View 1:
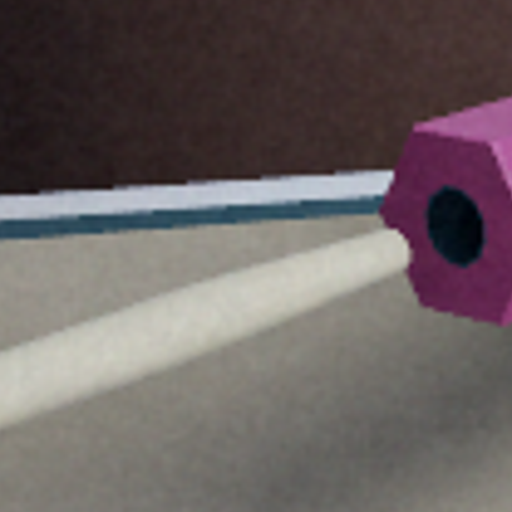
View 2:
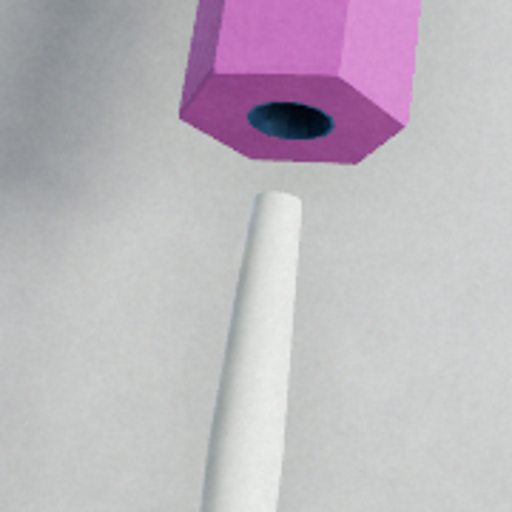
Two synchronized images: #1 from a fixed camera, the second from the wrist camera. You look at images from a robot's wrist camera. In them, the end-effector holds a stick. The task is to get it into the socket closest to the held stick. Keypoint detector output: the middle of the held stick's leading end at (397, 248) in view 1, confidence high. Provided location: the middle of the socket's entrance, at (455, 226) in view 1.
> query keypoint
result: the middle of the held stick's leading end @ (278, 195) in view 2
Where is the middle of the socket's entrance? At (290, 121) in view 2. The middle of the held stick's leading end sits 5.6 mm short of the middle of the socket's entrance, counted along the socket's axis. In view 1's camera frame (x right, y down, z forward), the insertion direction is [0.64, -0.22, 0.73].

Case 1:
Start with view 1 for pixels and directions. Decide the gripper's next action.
It's lined up and straight, so guide it straight in.

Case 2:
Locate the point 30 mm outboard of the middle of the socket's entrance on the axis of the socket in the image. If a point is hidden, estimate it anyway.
(141, 329)

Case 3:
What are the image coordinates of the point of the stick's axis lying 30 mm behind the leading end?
(72, 365)

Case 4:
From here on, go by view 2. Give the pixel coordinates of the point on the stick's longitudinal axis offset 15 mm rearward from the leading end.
(250, 406)

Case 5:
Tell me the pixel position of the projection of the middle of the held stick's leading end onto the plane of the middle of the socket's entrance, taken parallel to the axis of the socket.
(288, 123)

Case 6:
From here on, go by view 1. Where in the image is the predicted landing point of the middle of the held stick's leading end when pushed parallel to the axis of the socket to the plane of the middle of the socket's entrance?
(453, 230)
